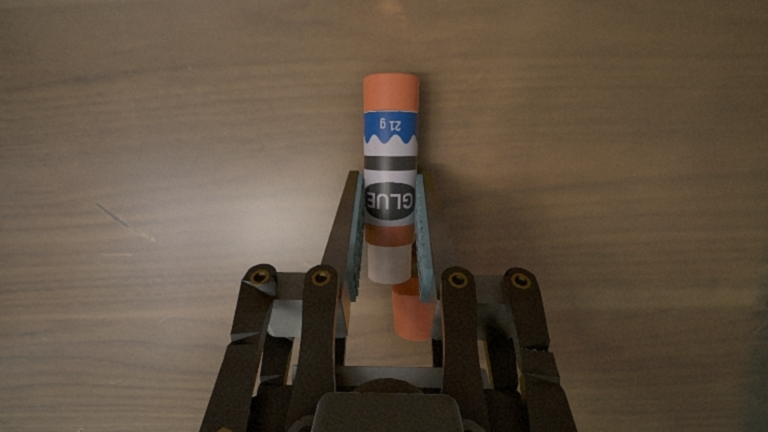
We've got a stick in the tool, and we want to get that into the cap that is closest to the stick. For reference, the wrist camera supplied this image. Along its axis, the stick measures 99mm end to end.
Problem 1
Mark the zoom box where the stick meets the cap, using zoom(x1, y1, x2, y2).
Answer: zoom(270, 100, 520, 350)
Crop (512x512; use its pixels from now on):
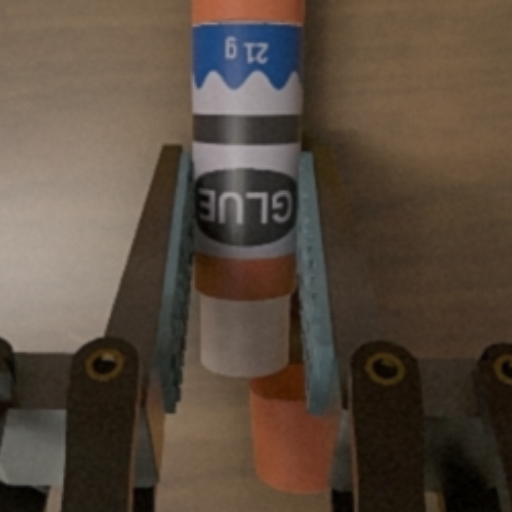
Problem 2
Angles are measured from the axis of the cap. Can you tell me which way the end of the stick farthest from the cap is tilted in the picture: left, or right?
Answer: Right
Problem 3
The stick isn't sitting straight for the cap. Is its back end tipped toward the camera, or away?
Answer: Toward
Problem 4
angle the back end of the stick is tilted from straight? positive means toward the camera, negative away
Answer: +3°
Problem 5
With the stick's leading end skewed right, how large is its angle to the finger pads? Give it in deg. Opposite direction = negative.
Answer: 0
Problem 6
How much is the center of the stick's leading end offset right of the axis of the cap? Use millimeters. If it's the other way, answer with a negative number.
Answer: -14
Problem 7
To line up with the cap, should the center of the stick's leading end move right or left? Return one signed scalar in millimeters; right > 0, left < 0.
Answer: 14
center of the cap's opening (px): [298, 381]
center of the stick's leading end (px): [244, 359]
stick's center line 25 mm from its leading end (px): [245, 267]
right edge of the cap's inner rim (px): [343, 379]
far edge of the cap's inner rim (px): [295, 365]
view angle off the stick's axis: 67°
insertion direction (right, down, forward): [0.06, 0.98, 0.18]
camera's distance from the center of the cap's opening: 17.8 cm
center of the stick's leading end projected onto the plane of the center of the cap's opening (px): [246, 385]
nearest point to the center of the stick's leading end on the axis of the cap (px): [297, 355]
